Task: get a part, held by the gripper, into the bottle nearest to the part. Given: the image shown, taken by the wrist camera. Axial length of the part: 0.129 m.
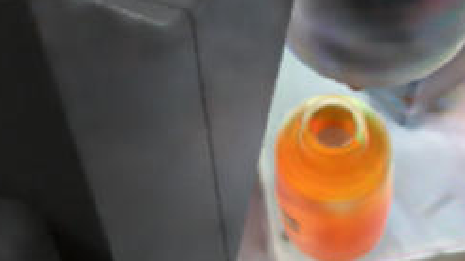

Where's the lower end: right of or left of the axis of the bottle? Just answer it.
Right
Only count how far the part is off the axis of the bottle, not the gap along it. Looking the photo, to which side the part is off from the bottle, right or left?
Right
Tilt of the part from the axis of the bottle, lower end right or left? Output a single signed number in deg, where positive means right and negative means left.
0
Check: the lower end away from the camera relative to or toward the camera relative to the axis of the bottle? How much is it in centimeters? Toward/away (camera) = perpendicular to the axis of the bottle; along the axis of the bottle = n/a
Toward, 0.03 cm
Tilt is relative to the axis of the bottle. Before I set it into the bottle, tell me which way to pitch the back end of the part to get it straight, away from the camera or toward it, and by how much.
Away from the camera by 15°
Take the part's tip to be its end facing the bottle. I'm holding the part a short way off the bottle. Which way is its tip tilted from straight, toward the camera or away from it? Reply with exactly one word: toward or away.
away
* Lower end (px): x=357, y=80
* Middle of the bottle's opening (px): x=333, y=125
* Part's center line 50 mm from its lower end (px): x=361, y=33
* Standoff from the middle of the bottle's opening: 3.34 cm
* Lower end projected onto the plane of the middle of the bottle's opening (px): x=354, y=126
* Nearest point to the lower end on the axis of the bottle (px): x=333, y=78
